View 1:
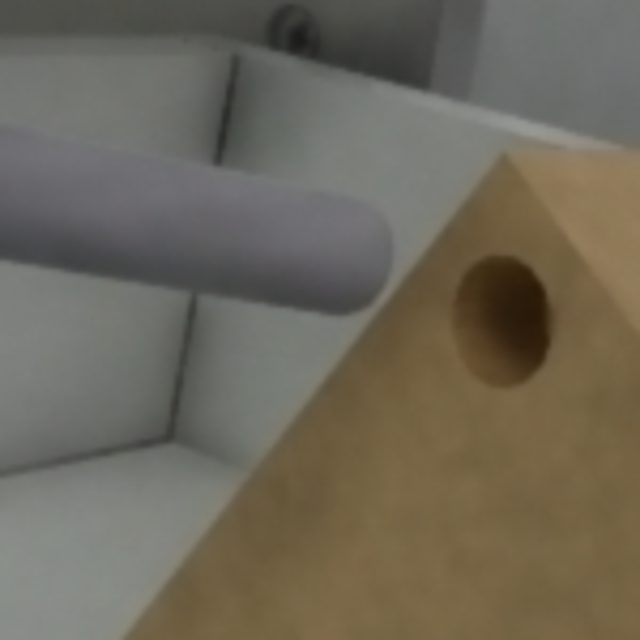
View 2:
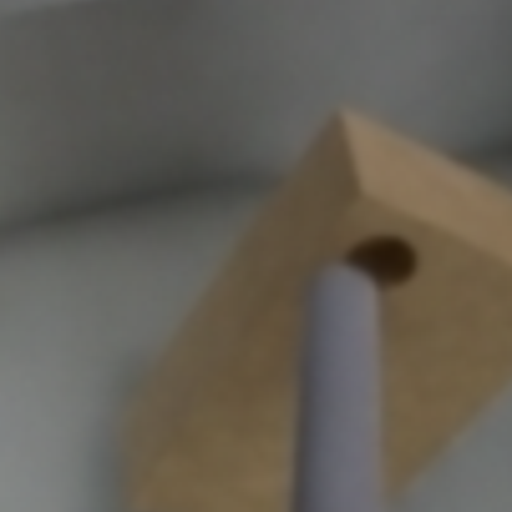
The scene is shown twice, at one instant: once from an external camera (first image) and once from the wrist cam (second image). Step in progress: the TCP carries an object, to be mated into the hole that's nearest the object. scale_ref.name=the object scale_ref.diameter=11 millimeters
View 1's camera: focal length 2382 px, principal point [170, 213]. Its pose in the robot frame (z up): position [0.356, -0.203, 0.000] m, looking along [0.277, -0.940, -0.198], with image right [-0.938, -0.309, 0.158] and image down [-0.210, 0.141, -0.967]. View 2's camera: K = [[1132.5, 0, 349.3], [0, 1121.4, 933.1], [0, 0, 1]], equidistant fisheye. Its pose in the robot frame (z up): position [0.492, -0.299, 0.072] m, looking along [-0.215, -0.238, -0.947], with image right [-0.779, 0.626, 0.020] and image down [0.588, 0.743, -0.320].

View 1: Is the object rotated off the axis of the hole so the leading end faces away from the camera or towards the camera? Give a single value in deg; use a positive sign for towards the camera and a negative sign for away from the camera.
5
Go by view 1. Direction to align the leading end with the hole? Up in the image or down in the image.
down
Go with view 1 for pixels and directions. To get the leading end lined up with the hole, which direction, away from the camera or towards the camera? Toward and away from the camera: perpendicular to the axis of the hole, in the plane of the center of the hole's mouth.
towards
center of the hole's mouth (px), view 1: [500, 321]
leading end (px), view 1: [362, 259]
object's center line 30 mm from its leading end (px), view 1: [93, 209]
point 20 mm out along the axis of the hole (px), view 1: [348, 330]
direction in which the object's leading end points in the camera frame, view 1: [0.80, 0.15, 0.58]
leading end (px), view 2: [340, 287]
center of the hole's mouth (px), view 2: [380, 264]
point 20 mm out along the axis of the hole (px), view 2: [398, 337]
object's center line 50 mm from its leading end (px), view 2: [336, 483]
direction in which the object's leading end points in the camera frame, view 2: [0.00, -0.90, 0.44]
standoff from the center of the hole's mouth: 11.2 mm
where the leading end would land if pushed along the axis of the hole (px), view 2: [332, 248]
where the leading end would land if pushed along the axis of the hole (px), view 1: [445, 256]
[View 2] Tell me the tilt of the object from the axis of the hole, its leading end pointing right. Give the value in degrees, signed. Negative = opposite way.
6
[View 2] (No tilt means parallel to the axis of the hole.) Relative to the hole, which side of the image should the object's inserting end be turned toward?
Left
